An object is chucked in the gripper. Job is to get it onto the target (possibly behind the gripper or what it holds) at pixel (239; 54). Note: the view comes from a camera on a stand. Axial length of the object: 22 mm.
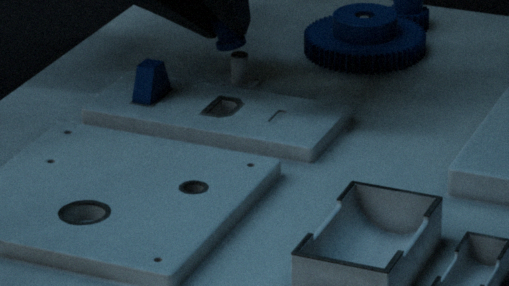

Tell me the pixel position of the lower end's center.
(231, 46)

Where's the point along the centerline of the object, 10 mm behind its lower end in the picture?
(226, 27)

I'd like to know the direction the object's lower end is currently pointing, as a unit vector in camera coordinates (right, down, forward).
[0.24, 0.92, 0.32]

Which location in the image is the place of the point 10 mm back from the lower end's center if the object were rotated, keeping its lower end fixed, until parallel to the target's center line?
(231, 27)

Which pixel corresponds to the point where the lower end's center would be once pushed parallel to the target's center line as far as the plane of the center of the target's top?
(231, 53)

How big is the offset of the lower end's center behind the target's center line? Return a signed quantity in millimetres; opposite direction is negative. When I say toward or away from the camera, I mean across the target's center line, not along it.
1

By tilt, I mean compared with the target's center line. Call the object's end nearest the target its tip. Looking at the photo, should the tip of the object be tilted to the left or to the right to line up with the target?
To the left.

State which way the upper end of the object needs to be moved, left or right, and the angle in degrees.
Right, 12.7 degrees

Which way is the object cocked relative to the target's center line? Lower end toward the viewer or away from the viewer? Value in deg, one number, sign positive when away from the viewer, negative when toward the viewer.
-6.4
